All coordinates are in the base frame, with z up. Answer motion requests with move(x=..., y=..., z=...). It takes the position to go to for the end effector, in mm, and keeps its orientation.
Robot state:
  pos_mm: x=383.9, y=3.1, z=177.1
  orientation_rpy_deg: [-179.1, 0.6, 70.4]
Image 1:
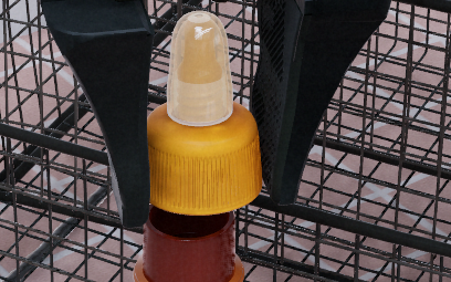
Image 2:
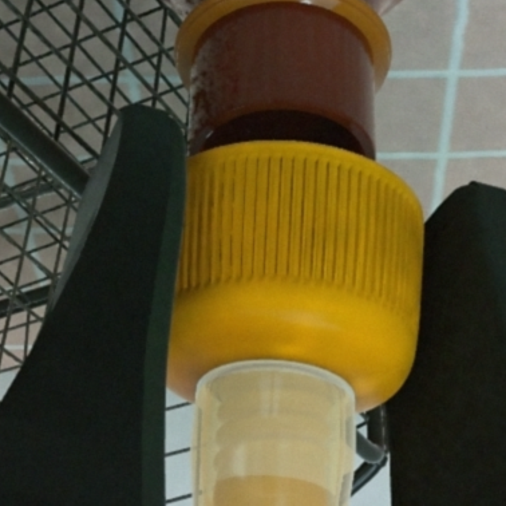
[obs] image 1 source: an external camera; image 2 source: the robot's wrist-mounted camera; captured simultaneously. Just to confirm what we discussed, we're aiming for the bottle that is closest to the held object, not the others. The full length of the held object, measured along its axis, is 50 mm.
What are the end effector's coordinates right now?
x=383.9, y=3.1, z=177.1
